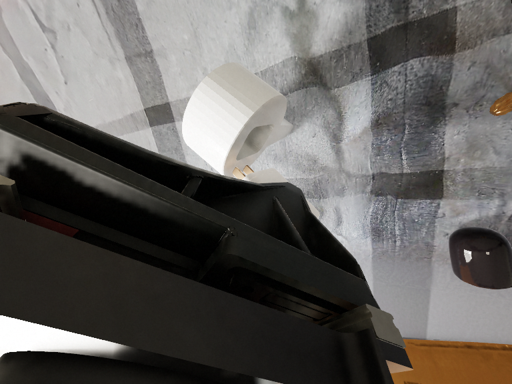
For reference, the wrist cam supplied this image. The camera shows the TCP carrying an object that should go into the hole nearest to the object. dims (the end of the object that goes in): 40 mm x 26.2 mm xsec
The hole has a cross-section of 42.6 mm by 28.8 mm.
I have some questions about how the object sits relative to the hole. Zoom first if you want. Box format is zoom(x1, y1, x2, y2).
zoom(130, 80, 290, 240)
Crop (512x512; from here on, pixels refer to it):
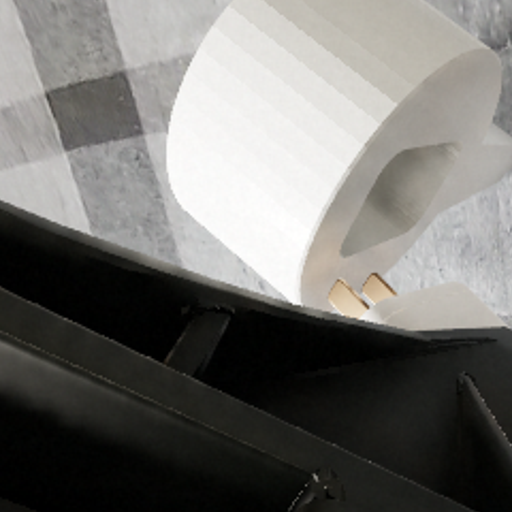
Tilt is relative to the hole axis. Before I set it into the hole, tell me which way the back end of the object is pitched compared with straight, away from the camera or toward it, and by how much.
Toward the camera by 7.1°
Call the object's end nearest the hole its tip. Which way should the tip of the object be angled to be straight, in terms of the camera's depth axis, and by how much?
Toward the camera, 7.1°
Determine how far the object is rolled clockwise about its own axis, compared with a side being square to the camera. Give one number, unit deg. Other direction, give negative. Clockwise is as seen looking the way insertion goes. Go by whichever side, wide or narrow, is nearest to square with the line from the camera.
-31.9
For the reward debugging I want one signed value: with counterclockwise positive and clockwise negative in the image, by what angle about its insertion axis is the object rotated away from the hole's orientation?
-2.1°
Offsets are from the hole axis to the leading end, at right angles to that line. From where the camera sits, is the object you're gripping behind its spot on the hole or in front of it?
In front
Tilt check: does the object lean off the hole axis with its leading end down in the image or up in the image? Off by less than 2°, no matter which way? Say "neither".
up
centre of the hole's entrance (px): (404, 197)
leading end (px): (351, 283)
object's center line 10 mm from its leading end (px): (379, 313)
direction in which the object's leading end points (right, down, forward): [-0.66, -0.71, 0.25]
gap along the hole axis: 5 mm
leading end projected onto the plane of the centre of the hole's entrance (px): (335, 270)
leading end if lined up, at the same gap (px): (420, 210)
